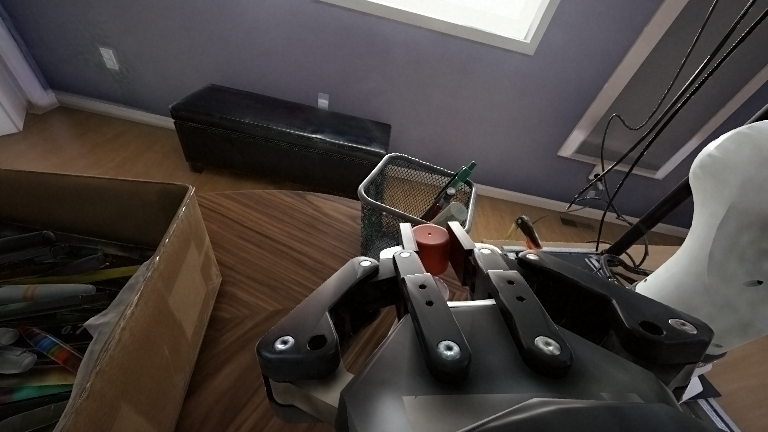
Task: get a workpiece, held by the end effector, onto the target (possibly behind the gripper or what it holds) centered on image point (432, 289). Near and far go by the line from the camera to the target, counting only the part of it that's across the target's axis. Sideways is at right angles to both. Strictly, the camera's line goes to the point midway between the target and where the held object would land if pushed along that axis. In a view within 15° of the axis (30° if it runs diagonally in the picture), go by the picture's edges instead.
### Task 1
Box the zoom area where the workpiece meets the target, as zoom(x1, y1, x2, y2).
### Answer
zoom(360, 210, 480, 330)
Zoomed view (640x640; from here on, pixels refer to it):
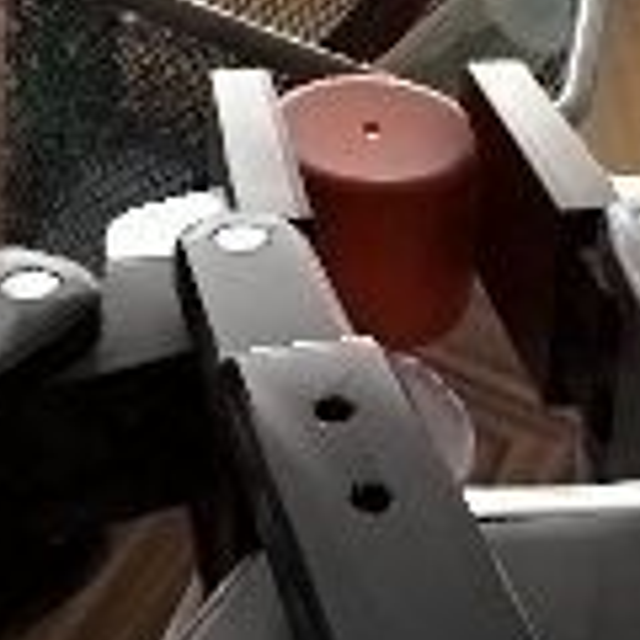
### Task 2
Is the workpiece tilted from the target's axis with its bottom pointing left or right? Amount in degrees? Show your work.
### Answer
Bottom at (360, 282)
20 mm back along its center line: (371, 140)
If it were straight, that would be at (417, 169)
The difference has a component of 54.8 px left
At about 9.13 px/mm, that's 54.8 / 9.13 = 6.0 mm
Its rear end leans asin(6.0 / 20) = 17° that way, so its bottom points right
Final answer: right, 17°
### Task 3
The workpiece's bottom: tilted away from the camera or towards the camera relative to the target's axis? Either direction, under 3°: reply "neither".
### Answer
towards
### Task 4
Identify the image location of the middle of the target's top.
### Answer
(386, 421)
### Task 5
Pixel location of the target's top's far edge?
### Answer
(417, 360)
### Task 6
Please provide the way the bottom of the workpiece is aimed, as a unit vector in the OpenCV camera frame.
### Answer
[0.01, 0.88, 0.47]
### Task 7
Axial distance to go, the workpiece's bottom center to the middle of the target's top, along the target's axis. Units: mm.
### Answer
18.7 mm
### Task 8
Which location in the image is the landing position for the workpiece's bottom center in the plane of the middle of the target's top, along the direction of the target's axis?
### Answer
(314, 375)
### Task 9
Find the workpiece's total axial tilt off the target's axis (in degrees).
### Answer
18°
